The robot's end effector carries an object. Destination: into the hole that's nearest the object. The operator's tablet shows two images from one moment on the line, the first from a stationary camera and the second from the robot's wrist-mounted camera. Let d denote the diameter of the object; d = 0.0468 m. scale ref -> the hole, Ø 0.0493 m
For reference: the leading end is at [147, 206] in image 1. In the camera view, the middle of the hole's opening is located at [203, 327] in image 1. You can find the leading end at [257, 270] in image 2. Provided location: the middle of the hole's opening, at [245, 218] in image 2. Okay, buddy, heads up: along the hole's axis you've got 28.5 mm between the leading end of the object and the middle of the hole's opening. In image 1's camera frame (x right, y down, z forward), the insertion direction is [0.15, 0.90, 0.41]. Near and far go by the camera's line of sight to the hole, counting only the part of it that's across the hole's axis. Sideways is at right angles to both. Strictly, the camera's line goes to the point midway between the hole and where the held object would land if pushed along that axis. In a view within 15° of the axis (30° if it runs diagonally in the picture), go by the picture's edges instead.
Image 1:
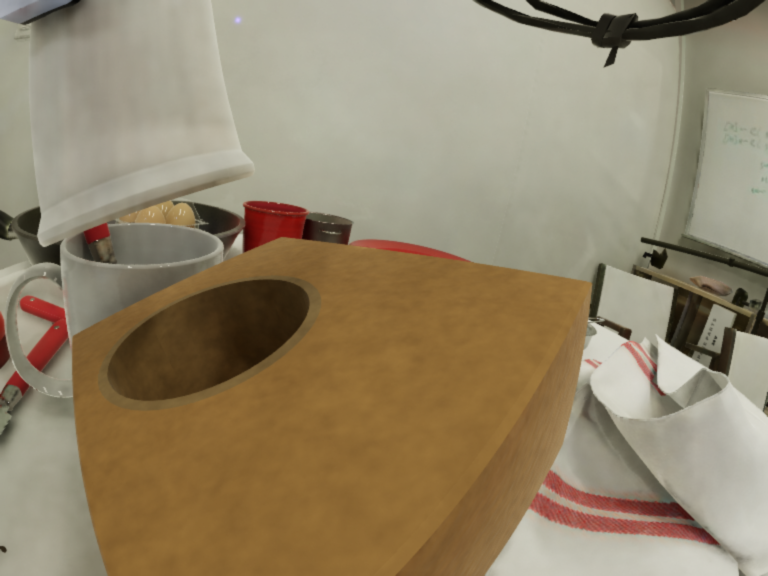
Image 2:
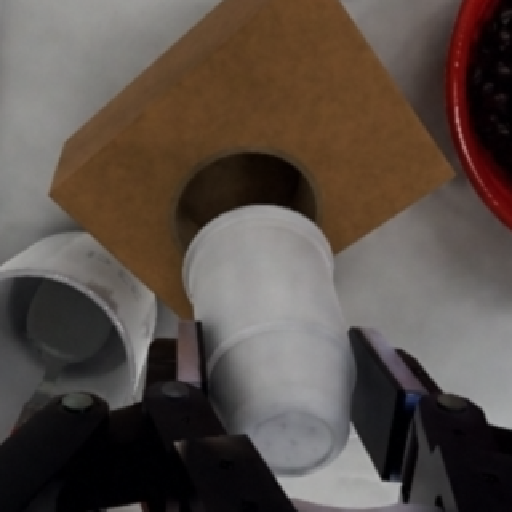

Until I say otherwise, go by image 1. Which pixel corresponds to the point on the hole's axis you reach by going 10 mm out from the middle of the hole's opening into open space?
[187, 285]
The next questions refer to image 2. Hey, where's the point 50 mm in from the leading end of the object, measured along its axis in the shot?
[277, 376]
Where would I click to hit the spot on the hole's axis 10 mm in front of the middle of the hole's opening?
[249, 232]
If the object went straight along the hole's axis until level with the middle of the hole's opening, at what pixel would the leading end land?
[246, 226]
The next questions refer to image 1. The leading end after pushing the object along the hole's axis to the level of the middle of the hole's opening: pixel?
[190, 330]
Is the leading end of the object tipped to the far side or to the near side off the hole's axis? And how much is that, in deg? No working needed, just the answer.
near side, 1 deg
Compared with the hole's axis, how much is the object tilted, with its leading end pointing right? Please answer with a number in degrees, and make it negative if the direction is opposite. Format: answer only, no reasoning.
-1
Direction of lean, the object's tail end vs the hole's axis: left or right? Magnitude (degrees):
right, 1 deg
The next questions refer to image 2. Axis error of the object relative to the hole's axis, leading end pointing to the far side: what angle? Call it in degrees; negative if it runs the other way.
1
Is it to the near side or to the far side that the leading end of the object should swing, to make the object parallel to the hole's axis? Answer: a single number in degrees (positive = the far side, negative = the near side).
-1
